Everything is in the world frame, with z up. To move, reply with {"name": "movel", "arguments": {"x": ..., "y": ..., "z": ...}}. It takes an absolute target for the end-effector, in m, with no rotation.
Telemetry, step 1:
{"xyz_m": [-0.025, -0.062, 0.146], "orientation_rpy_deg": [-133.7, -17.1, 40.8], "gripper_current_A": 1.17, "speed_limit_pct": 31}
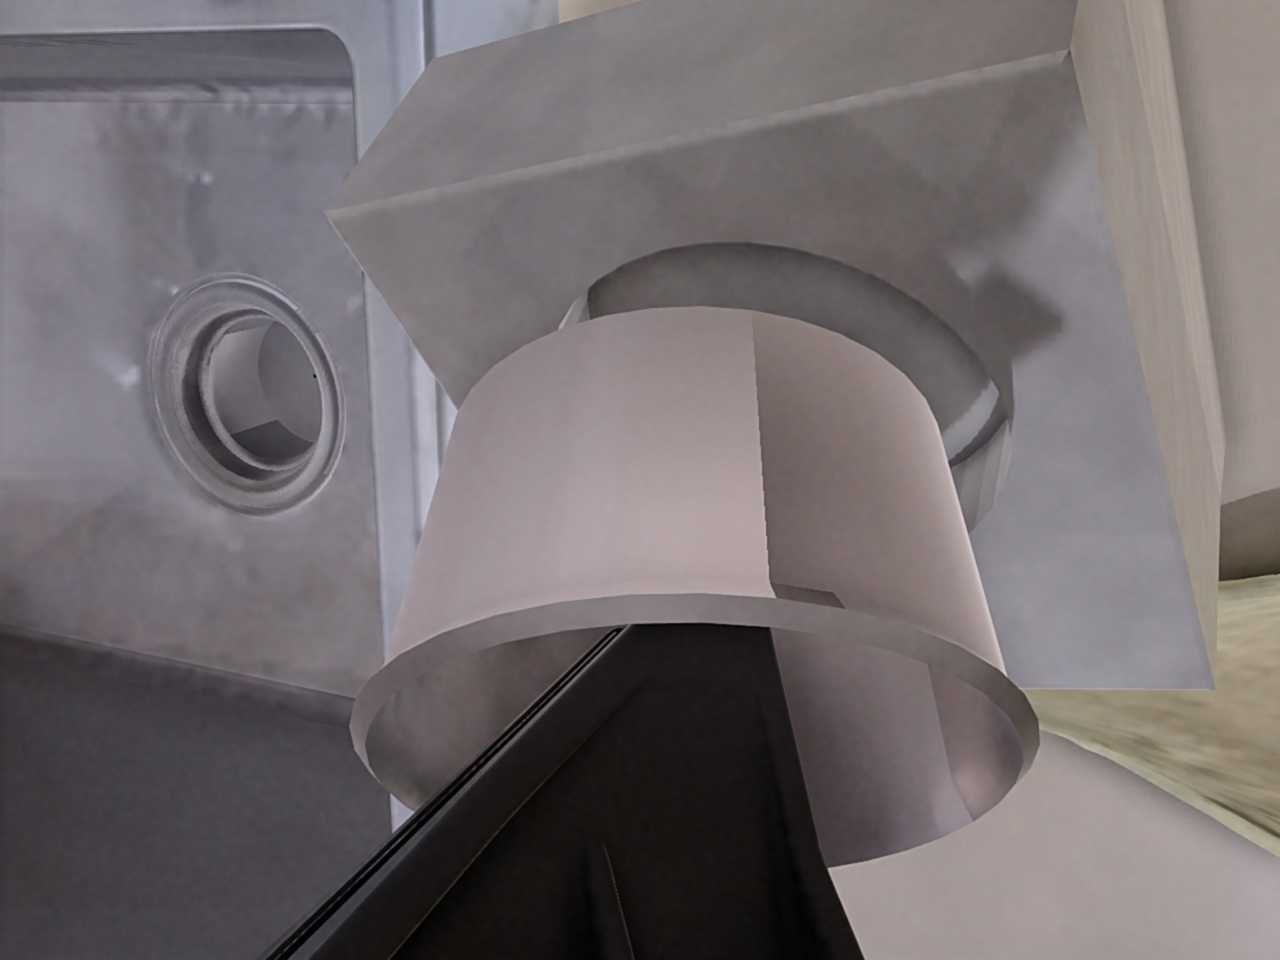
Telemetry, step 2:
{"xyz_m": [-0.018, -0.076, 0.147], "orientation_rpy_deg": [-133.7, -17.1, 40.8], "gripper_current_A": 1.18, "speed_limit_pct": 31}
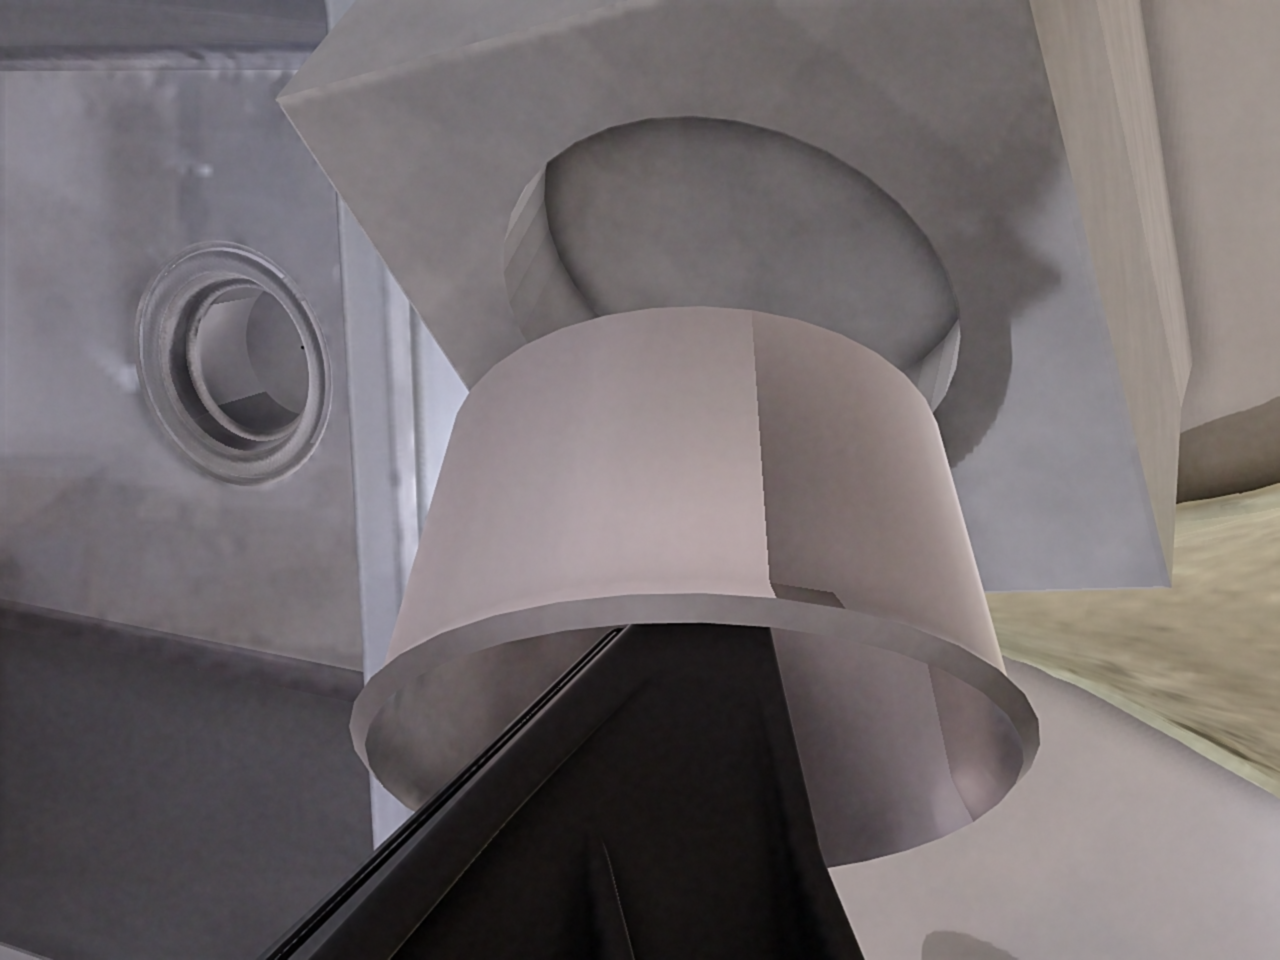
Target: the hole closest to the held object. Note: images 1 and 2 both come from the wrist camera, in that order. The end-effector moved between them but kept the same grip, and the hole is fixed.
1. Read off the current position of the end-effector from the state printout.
[-0.018, -0.076, 0.147]
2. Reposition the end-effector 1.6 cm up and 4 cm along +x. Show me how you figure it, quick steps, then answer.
Now at [-0.018, -0.076, 0.147]
Move by [0.040, 0.000, 0.016]
x: -0.018 + 0.040 = 0.022
y: -0.076 + 0.000 = -0.076
z: 0.147 + 0.016 = 0.163
=> {"name": "movel", "arguments": {"x": 0.022, "y": -0.076, "z": 0.163}}
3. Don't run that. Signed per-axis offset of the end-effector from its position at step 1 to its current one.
[0.007, -0.014, 0.001]
